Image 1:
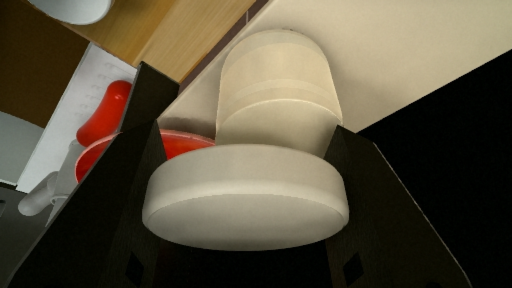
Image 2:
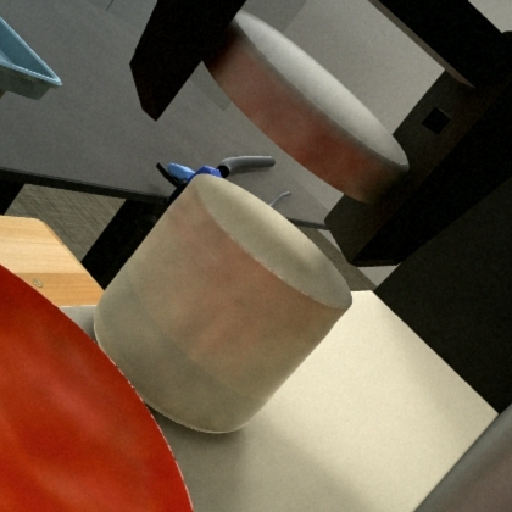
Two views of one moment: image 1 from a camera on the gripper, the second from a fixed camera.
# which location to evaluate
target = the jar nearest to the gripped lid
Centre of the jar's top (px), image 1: (280, 148)
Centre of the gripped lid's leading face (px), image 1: (246, 193)
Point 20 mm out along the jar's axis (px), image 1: (284, 209)
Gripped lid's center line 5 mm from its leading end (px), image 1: (246, 213)
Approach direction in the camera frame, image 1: [-0.01, -0.78, 0.62]
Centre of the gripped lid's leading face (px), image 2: (292, 121)
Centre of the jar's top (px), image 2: (275, 237)
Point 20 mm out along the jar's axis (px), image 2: (342, 157)
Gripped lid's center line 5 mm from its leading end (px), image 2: (310, 101)
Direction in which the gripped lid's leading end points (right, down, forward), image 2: [-0.63, 0.69, 0.36]
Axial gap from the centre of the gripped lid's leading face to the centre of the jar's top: 19.0 mm
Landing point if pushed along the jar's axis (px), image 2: (232, 198)
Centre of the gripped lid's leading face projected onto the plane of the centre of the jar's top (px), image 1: (247, 133)
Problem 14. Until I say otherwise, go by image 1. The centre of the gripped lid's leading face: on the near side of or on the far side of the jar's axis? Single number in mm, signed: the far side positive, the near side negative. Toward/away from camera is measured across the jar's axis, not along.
-7.3
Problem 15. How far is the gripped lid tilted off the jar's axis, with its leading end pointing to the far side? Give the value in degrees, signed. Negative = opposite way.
-6
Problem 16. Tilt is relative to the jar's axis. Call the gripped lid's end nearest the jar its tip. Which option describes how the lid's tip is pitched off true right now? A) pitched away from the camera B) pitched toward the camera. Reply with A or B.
B
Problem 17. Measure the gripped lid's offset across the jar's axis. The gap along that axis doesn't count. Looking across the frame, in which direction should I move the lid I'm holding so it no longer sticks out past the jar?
To the right.
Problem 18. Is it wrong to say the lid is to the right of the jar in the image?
Yes
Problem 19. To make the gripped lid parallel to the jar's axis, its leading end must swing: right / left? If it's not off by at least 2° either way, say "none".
none
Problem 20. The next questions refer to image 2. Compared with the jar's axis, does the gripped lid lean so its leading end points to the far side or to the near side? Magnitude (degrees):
Far side, 5°
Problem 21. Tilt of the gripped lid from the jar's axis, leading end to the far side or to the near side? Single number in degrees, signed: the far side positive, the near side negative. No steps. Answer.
5
